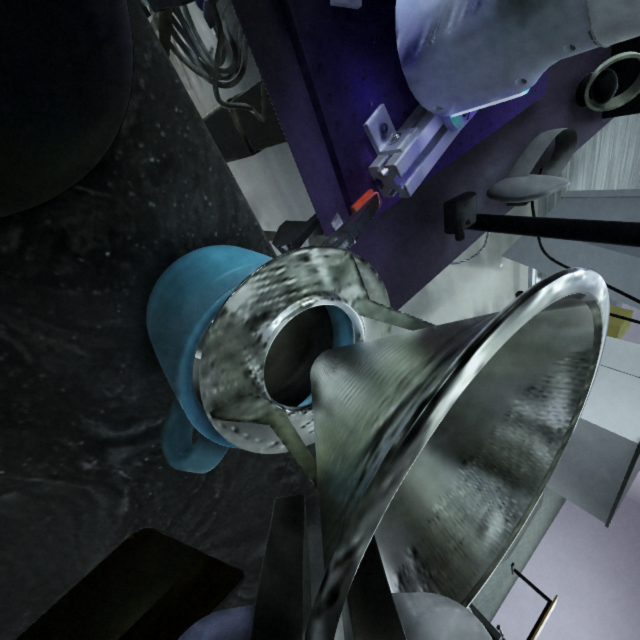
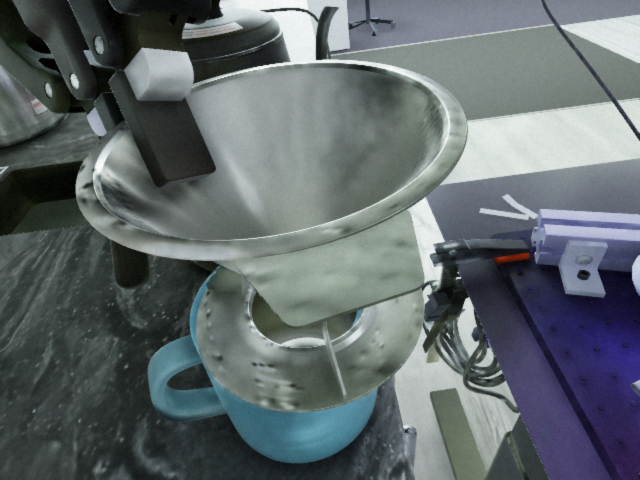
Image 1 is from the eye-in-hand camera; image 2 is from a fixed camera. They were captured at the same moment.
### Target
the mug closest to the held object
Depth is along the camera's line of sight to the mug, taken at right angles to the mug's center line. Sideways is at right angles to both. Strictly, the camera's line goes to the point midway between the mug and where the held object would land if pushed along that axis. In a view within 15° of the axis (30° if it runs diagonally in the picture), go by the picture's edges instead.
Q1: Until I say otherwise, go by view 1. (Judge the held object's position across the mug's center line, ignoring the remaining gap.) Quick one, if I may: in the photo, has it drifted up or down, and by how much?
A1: Up, 11.2 mm
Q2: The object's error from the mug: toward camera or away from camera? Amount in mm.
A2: Away from camera, 9.2 mm.
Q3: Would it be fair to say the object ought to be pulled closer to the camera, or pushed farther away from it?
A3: pulled
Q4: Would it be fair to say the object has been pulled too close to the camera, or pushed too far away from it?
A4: pushed
